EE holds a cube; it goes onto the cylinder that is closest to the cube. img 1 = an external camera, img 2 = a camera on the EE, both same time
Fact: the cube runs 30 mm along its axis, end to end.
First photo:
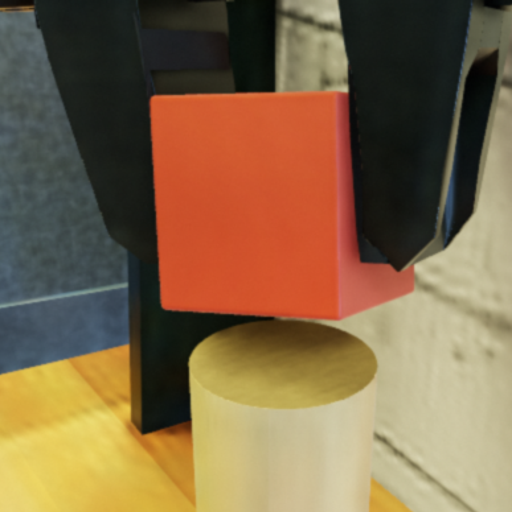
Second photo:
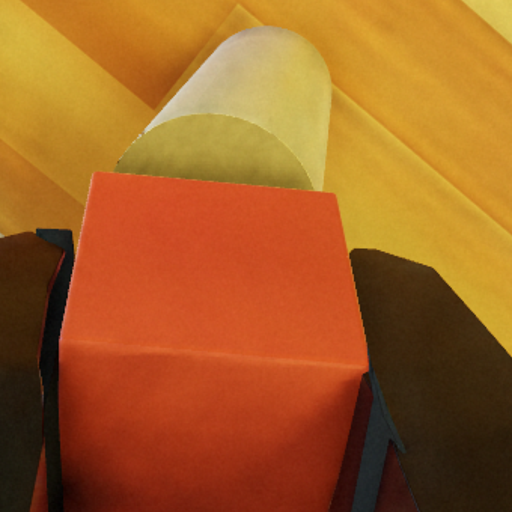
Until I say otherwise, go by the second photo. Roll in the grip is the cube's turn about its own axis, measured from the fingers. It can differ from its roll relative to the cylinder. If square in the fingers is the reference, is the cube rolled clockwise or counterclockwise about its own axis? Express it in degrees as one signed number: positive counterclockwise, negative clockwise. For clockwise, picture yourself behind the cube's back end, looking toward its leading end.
-3

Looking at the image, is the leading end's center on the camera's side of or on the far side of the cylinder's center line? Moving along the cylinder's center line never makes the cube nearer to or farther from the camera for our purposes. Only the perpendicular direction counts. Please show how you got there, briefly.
The second photo: leading end at (201, 277), cylinder at (209, 220)
The first photo: leading end at (295, 301), cylinder at (284, 360)
Let g be the gap along the axis, d the offset away from the second photo's camera, and s the offset to the right in the second photo
s ≈ 2.0 mm
In the second photo it looks 7.1 mm out along the axis: 0.35 g + 0.94 d - 0.02 s = 7.1
In the first photo it looks 9.3 mm out along the axis: 0.88 g + 0.36 d + 0.32 s = 9.3
Solving: g = 7.9 mm, d = 4.6 mm
Final answer: Far side

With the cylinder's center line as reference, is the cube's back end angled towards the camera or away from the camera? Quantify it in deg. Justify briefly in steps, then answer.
Leading end at (201, 277)
30 mm back along its center line: (199, 454)
If it were straight, that would be at (156, 393)
The difference has a component of 46.9 px away from the camera
At about 8.45 px/mm, that's 46.9 / 8.45 = 5.6 mm
Its back end leans asin(5.6 / 30) = 11° that way, so its leading end points towards the camera
Final answer: Away, 11°

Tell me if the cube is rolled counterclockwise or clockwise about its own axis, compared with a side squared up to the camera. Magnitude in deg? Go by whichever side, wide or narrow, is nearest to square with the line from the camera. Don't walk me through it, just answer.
Clockwise, 6°
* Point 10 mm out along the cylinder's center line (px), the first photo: (285, 302)
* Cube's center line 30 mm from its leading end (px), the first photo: (288, 102)
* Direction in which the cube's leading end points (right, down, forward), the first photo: [0.00, 0.97, 0.23]
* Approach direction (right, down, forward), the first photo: [-0.08, 0.87, 0.49]
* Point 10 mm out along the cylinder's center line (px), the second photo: (197, 246)
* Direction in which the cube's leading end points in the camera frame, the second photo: [0.05, -0.60, 0.80]
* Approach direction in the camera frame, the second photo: [0.19, -0.38, 0.91]
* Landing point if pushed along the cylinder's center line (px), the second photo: (210, 255)
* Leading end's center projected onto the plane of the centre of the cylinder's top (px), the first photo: (294, 346)
